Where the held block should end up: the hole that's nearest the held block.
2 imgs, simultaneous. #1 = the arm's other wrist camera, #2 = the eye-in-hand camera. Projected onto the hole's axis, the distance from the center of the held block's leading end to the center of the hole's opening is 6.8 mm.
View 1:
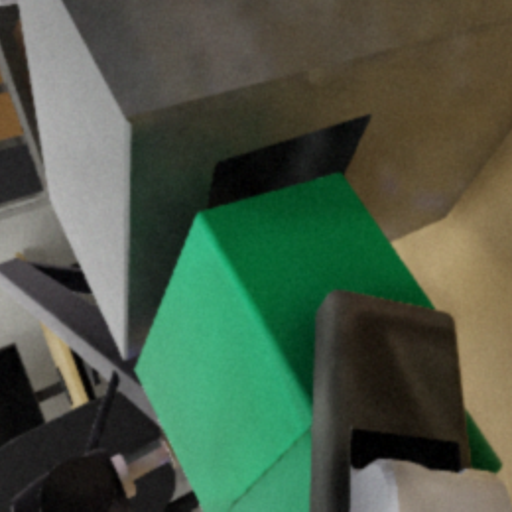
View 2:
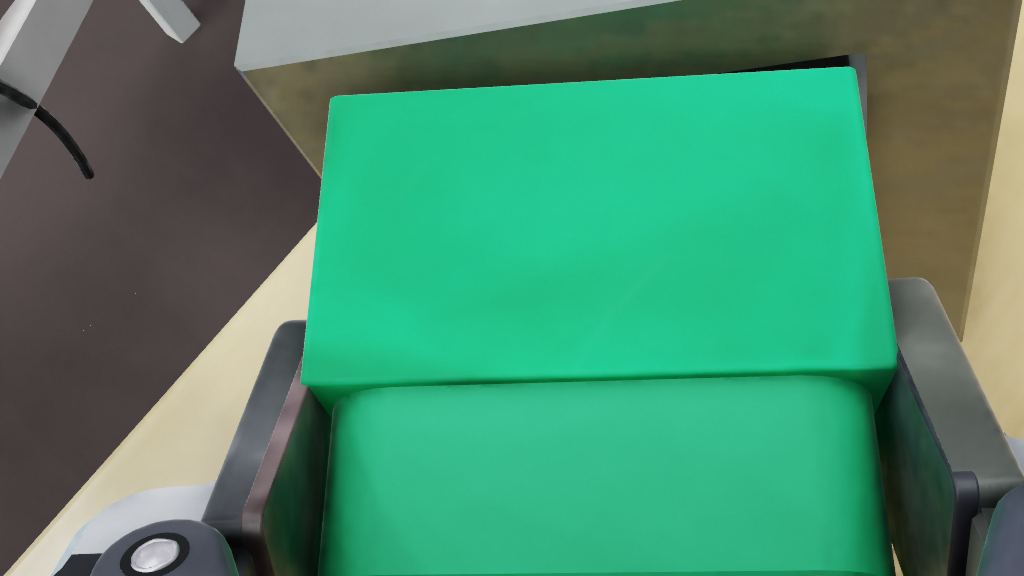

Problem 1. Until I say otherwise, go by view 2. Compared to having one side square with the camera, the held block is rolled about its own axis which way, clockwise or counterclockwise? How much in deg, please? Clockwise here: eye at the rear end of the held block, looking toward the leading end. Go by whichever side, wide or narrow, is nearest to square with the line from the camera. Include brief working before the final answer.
Across its leading end, its midline runs from (357, 164) to (837, 140)
Square to the camera, that would run from (355, 159) to (836, 145)
So it's rolled about 2° counterclockwise
Final answer: Counterclockwise, 2°
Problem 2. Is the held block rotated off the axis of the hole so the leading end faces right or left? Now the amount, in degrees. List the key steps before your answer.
Leading end at (592, 152)
50 mm back along its center line: (600, 530)
If it were straight, that would be at (594, 528)
The difference has a component of 5.7 px right
At about 9.03 px/mm, that's 5.7 / 9.03 = 0.6 mm
Its rear end leans asin(0.6 / 50) = 1° that way, so its leading end points left
Final answer: Left, 1°
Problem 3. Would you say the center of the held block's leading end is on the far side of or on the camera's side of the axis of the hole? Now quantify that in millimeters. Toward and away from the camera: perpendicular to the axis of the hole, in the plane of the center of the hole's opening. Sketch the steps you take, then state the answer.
View 2: leading end at (592, 152), hole at (630, 158)
View 1: leading end at (229, 279), hole at (268, 226)
Let g be the gap along the axis, d the offset away from view 2's camera, and s the offset to the right in view 2
s ≈ -5.2 mm
In view 2 it looks -1.0 mm out along the axis: 0.83 g + 0.56 d + 0.01 s = -1.0
In view 1 it looks -12.6 mm across the axis (right is positive): 0.83 d + 0.56 s = -12.6
Solving: g = 6.7 mm, d = -11.7 mm
Final answer: Camera's side, 11.7 mm
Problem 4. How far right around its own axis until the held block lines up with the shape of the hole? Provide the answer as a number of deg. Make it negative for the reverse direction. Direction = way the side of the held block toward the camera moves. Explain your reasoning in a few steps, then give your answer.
Across its leading end, its midline runs from (357, 164) to (837, 140)
Matched to the hole, that would run from (369, 183) to (840, 118)
So it's rolled about 9° right
Final answer: -9
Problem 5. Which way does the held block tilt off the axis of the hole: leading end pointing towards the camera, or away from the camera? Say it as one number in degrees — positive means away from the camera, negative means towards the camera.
-1
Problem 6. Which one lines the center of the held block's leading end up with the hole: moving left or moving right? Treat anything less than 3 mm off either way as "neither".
Right
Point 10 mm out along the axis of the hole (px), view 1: (290, 263)
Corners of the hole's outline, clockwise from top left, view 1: (215, 162), (373, 112), (301, 265), (186, 315)
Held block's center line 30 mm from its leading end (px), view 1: (301, 405)
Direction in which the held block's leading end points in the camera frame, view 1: [-0.54, -0.77, 0.34]
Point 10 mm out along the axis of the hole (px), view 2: (631, 219)
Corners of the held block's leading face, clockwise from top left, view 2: (328, 95), (857, 65), (822, 202), (382, 222)
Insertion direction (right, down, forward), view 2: [0.03, -0.89, 0.46]
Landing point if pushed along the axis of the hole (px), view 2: (592, 110)
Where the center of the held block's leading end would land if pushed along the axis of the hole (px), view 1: (214, 253)
